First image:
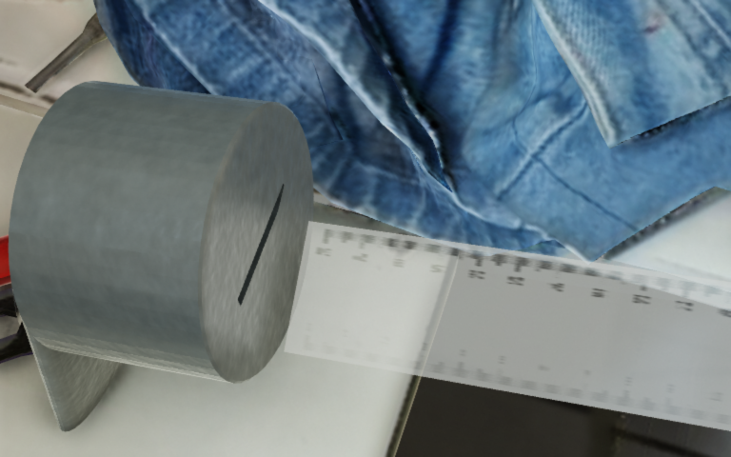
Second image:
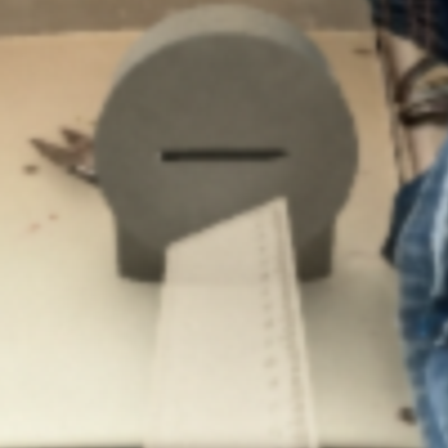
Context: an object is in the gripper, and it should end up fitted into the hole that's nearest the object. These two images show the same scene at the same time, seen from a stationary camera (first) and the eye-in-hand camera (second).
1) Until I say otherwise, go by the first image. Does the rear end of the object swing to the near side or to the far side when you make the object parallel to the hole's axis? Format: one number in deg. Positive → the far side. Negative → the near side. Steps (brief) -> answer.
If it were straight, the object would be seen about 70° from end-on
It's seen about 69° from end-on
Its rear end leans 70 - 69 = 1° to the near side, so its leading end points to the far side
Answer: 1

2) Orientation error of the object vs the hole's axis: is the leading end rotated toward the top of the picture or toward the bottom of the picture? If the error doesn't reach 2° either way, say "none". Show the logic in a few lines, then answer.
Leading end at x=297, y=286
50 mm back along its center line: x=488, y=317
If it were straight, that would be at x=489, y=317
The difference has a component of 0.0 px toward the bottom of the picture
At about 4.14 px/mm, that's 0.0 / 4.14 = 0.0 mm
Its rear end leans asin(0.0 / 50) = 0° that way
Answer: none

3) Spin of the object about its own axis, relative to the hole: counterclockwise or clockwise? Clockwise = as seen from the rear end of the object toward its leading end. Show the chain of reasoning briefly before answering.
Across its leading end, its midline runs from x=285, y=351 to x=310, y=221
Matched to the hole, that would run from x=276, y=343 to x=318, y=232
So it's rolled about 25° counterclockwise
Answer: counterclockwise

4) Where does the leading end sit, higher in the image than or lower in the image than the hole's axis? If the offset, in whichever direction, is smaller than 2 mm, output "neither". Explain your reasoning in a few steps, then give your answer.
Leading end at x=297, y=286, hole at x=262, y=243
Gap along the axis ≈ 4.8 mm
Pushed straight in, it lands at x=280, y=283
Its miss has a component of 37.0 px toward the bottom of the picture
Scale that way ≈ 4.03 px/mm
Offset = 37.0 / 4.03 = 9.2 mm
Answer: lower

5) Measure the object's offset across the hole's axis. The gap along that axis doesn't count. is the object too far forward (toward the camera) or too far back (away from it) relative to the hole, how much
too far back, 16.2 mm

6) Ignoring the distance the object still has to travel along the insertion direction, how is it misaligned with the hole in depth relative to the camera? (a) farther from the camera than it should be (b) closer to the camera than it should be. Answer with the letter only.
a
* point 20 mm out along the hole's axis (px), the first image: x=339, y=255
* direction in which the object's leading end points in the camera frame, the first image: [-0.94, -0.13, 0.33]
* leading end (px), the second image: x=227, y=224
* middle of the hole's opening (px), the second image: x=225, y=154
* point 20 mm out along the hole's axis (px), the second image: x=226, y=175
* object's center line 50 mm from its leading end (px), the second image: x=227, y=287
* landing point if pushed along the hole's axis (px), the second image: x=227, y=218
